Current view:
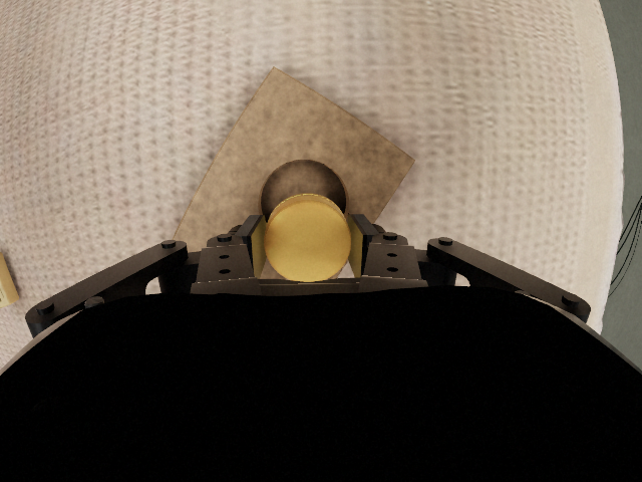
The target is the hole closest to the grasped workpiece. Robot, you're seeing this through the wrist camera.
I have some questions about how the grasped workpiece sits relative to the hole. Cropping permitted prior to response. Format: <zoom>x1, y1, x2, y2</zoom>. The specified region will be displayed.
<zoom>230, 90, 500, 360</zoom>
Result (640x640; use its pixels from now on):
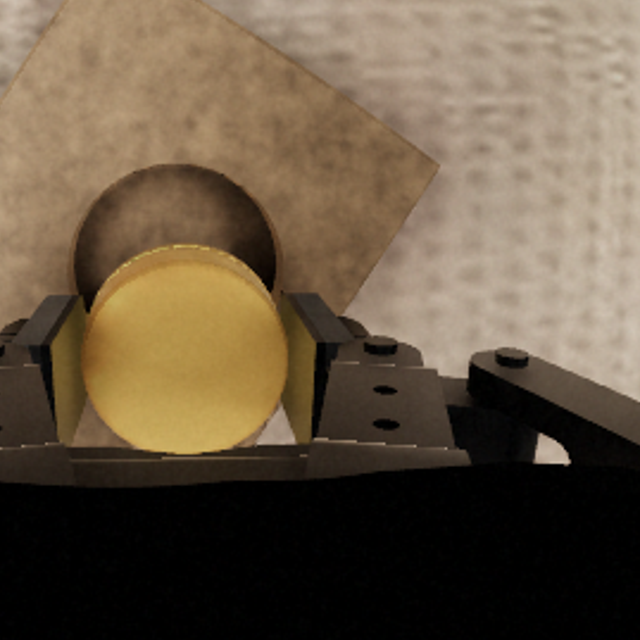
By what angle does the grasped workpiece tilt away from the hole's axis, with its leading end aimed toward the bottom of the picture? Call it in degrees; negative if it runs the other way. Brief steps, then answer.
Leading end at (183, 337)
10 mm back along its center line: (184, 352)
If it were straight, that would be at (184, 348)
The difference has a component of 3.9 px toward the bottom of the picture
At about 5.0 px/mm, that's 3.9 / 5.0 = 0.8 mm
Its back end leans asin(0.8 / 10) = 5° that way, so its leading end points toward the top of the picture
So: -5
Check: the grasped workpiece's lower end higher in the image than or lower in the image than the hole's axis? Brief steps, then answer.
Leading end at (183, 337), hole at (175, 272)
Gap along the axis ≈ 3.6 mm
Pushed straight in, it lands at (182, 333)
Its miss has a component of 61.3 px toward the bottom of the picture
Scale that way ≈ 4.68 px/mm
Offset = 61.3 / 4.68 = 13.1 mm
So: Lower
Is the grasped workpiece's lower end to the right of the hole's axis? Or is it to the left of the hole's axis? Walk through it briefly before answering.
Leading end at (183, 337), hole at (175, 272)
Gap along the axis ≈ 3.6 mm
Pushed straight in, it lands at (182, 333)
Its miss has a component of 6.4 px to the right
Scale that way ≈ 4.76 px/mm
Offset = 6.4 / 4.76 = 1.3 mm
So: Right
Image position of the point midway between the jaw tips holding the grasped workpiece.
(183, 351)
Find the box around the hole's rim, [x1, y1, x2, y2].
[67, 163, 283, 377]
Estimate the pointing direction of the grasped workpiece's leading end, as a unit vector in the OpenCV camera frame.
[-0.07, -0.32, 0.95]
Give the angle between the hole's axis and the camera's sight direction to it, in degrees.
8
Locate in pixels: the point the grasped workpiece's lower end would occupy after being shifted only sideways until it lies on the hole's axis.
(175, 274)
